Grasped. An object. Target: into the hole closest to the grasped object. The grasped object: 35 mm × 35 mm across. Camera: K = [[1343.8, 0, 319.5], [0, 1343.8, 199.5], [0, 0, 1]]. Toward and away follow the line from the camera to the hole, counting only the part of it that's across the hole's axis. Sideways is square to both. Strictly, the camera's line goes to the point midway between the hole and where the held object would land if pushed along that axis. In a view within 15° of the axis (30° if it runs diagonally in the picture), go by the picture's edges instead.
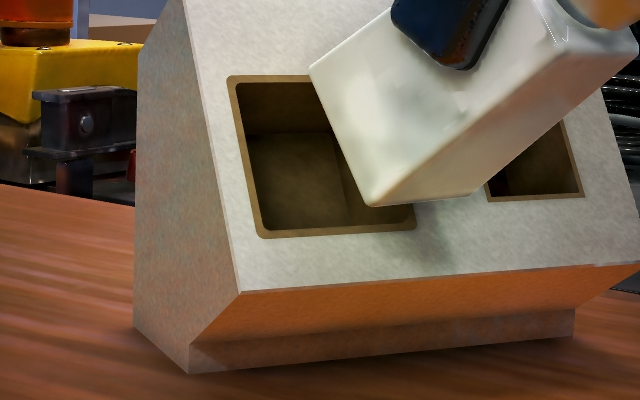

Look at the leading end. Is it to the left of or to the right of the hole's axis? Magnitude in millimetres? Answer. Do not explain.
8.0 mm right
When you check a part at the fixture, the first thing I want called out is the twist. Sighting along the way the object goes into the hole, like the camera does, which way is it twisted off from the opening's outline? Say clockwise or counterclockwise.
counterclockwise
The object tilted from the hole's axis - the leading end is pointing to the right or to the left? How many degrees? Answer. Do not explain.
6.3 deg left
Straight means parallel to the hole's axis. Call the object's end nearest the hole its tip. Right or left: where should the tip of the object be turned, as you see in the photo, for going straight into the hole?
right
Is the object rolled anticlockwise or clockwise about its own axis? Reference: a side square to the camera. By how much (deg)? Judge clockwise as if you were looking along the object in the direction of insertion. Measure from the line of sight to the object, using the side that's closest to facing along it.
22.7 deg clockwise
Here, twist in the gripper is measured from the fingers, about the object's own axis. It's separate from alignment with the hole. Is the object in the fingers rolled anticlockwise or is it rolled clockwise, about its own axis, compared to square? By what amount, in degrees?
9.2 deg anticlockwise
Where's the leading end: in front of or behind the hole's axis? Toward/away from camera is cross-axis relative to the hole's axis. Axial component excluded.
behind
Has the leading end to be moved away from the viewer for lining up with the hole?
no
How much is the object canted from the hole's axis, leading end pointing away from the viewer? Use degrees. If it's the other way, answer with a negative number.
-16.5
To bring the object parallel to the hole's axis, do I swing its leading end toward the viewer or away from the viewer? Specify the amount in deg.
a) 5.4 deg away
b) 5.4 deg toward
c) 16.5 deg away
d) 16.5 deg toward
c
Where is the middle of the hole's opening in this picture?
(322, 153)
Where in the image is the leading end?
(388, 135)
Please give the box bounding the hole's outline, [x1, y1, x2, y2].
[234, 81, 409, 231]
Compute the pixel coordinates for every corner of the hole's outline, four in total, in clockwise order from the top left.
(234, 82), (375, 81), (409, 222), (264, 231)
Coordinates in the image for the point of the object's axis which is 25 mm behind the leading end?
(463, 76)
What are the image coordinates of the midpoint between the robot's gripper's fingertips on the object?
(483, 59)
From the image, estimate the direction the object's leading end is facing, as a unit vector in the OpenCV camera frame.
[-0.60, 0.47, 0.65]
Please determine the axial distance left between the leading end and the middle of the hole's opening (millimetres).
10.5
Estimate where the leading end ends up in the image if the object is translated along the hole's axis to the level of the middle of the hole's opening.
(369, 154)
